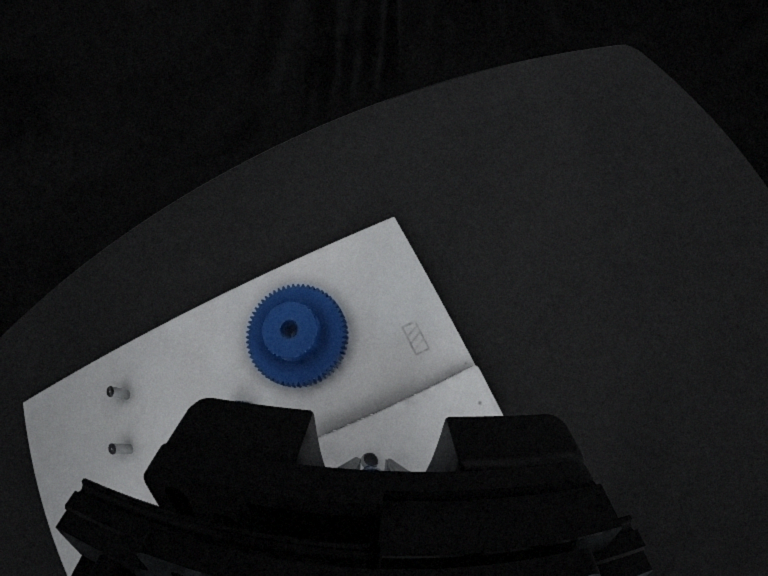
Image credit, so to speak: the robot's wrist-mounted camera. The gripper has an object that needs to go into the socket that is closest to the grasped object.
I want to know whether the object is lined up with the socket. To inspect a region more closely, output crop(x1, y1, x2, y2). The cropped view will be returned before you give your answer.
crop(310, 420, 410, 520)
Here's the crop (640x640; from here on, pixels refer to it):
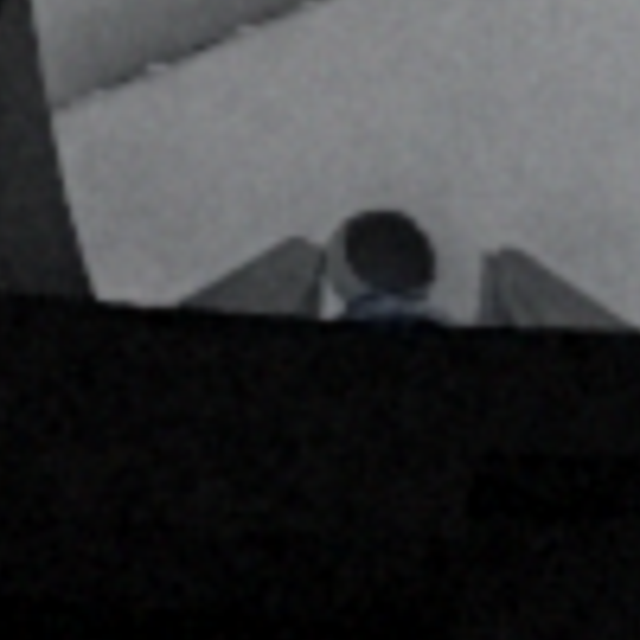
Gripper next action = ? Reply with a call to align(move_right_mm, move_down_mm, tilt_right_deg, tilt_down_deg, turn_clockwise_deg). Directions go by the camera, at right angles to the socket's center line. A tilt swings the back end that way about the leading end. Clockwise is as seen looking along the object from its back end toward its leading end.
align(-1.4, -4.9, -7, 0, 0)
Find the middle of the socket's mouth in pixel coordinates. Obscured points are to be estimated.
(379, 263)
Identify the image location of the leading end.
(385, 337)
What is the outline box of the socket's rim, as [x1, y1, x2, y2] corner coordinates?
[325, 210, 433, 314]
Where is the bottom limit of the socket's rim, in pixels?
(379, 315)
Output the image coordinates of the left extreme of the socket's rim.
(324, 261)
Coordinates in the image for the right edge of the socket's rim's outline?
(434, 263)
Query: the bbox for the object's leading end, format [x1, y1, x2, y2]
[333, 288, 436, 385]
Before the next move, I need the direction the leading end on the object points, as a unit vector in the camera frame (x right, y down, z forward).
[-0.06, 0.36, 0.93]
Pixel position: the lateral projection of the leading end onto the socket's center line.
(367, 276)
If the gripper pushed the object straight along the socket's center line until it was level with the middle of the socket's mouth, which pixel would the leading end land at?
(395, 320)
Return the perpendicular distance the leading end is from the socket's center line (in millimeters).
5.1 mm
